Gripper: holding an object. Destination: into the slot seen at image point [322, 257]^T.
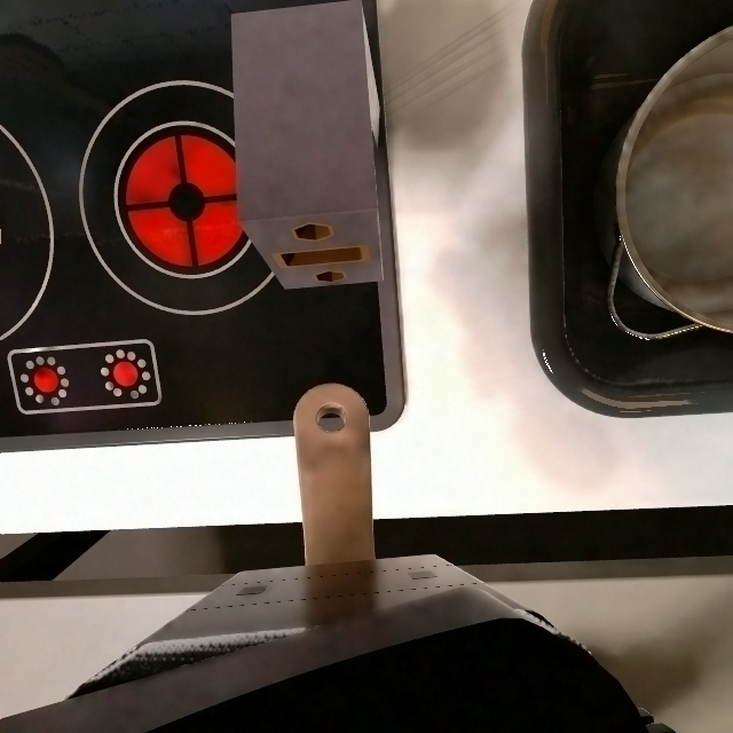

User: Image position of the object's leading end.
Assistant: (329, 387)
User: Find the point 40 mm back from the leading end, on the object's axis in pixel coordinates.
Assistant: (338, 541)
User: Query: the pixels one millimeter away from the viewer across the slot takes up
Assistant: 1.5
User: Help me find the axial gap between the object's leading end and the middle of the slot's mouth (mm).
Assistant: 32.8 mm
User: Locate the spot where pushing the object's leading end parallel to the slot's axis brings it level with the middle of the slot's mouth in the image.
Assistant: (322, 272)
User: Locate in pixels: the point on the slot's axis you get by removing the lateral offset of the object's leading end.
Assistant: (329, 381)
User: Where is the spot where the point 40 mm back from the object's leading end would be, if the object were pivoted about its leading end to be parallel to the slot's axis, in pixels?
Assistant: (338, 540)
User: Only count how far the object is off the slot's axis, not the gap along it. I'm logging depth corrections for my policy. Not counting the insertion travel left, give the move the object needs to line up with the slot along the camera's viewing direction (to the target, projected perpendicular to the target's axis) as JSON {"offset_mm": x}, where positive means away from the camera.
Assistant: {"offset_mm": -11.9}
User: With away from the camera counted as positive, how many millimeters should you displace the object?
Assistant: -11.9 mm
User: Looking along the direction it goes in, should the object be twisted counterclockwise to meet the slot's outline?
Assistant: Yes.
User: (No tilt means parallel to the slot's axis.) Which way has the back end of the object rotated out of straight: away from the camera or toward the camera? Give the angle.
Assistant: Toward the camera, 14°
